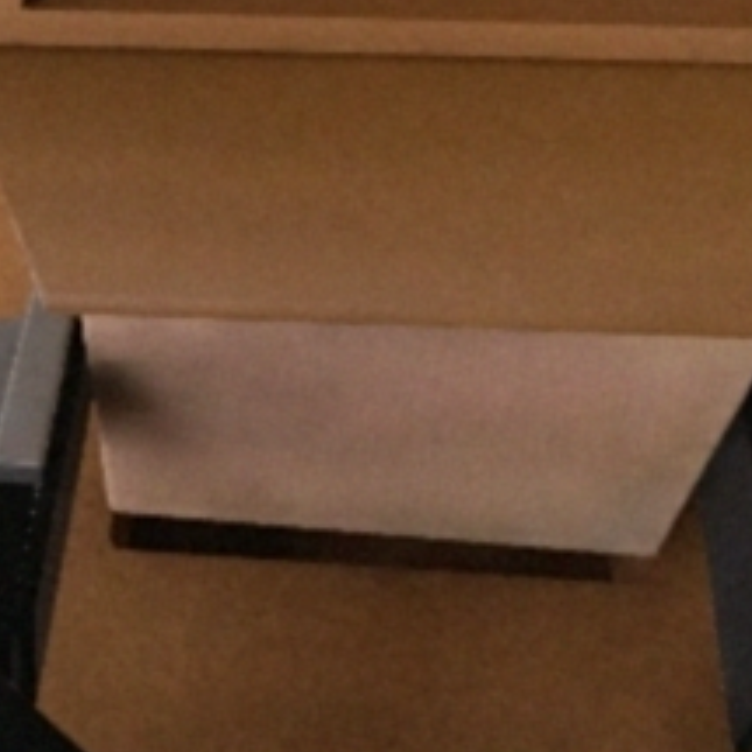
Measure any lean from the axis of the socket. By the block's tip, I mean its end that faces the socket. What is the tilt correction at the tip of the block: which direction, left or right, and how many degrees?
Right, 2°
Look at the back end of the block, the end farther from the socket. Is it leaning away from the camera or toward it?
Toward it
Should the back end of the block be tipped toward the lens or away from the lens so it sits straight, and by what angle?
Away from the lens, 3°
